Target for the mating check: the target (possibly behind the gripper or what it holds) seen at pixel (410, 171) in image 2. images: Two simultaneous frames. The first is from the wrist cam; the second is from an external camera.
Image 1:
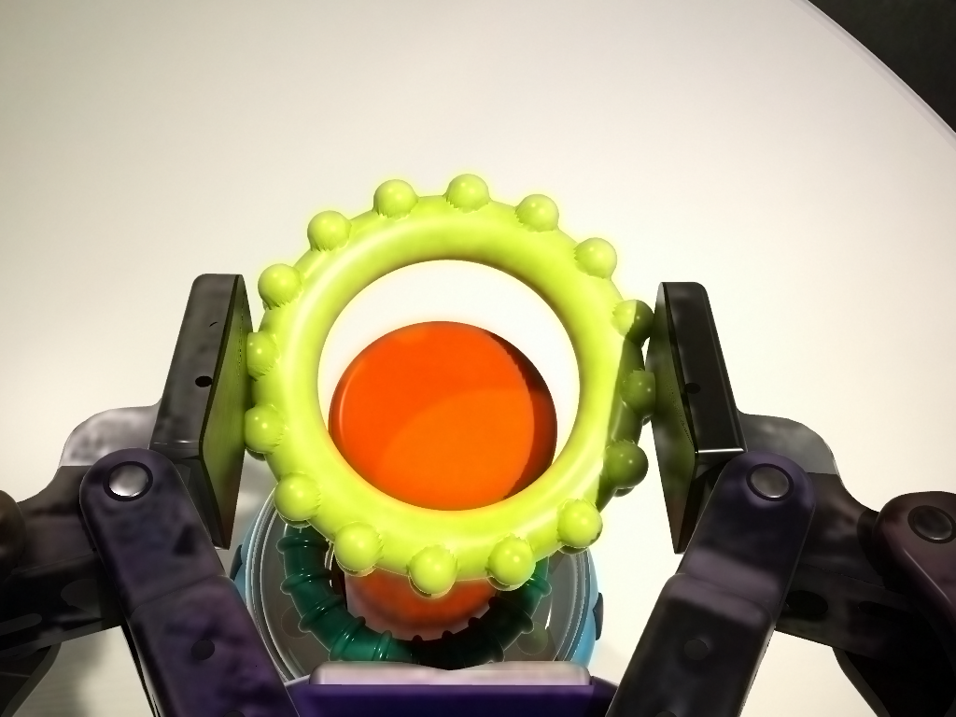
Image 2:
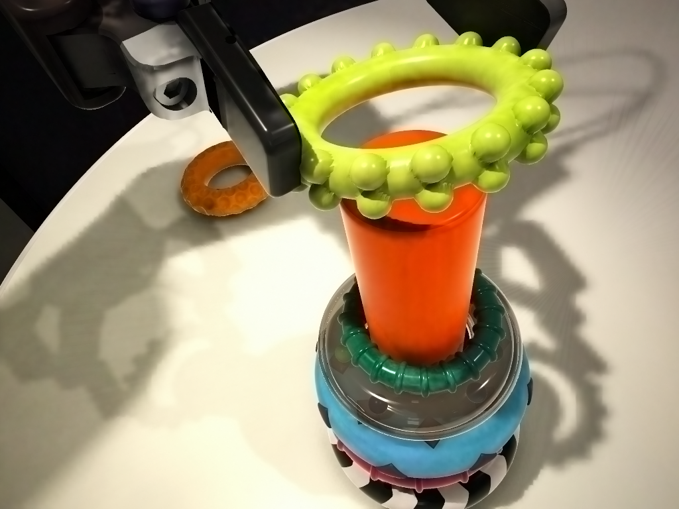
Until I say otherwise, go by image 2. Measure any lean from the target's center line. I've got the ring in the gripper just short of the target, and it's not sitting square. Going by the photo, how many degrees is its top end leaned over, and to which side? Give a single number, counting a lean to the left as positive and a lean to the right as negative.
5°
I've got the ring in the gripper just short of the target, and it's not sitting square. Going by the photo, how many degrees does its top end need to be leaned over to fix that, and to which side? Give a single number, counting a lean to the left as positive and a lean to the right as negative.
-5°
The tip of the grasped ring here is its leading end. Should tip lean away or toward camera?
away
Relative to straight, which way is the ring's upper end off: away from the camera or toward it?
Its upper end is off away from the camera.
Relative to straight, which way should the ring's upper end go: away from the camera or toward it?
Its upper end should go toward the camera.
